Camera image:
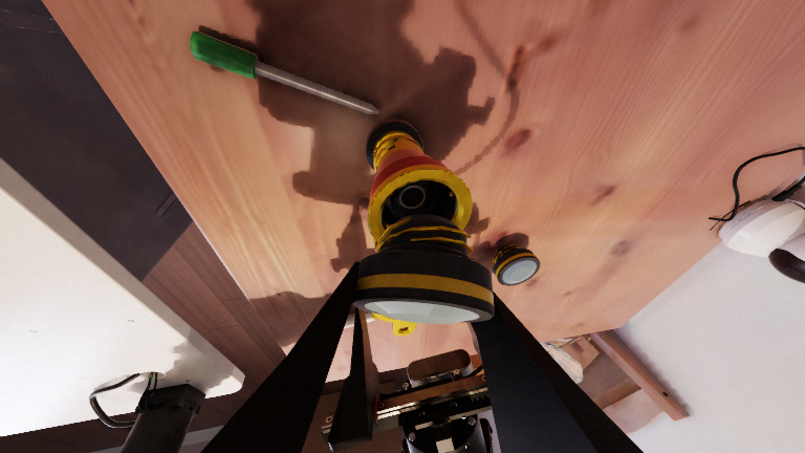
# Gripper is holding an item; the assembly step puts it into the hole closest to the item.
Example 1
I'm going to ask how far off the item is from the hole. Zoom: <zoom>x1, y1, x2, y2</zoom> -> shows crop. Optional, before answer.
<zoom>250, 120, 520, 390</zoom>
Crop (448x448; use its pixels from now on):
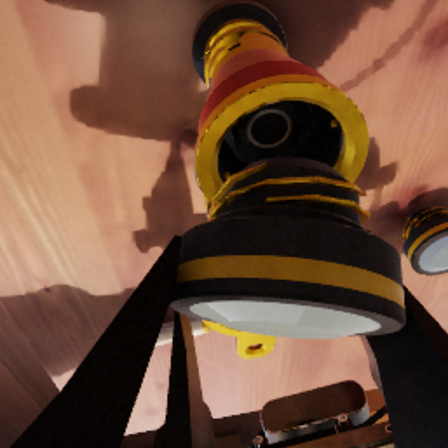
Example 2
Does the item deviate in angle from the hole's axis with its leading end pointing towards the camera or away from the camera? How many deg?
17.8 degrees towards
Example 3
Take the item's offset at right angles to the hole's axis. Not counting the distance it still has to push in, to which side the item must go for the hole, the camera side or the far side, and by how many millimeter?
To the far side, 6.0 mm.
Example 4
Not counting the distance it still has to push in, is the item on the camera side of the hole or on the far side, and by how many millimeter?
On the camera side, 6.0 mm.
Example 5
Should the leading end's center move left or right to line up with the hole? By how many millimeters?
0.2 mm right
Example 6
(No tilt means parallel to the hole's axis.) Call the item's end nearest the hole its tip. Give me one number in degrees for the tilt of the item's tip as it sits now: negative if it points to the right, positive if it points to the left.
-21.7°
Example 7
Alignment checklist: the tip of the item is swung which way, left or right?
right
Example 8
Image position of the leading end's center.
(290, 182)
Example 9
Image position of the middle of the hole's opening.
(284, 163)
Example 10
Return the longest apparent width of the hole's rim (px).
144
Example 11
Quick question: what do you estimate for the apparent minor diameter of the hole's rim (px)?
110
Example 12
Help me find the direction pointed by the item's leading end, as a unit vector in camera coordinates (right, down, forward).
[0.10, -0.88, 0.46]
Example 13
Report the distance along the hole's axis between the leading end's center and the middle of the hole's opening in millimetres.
15.4 mm
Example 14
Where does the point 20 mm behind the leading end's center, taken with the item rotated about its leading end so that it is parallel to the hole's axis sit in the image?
(312, 237)
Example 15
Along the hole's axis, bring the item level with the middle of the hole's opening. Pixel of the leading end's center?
(278, 149)
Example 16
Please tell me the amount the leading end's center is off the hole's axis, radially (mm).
6.0
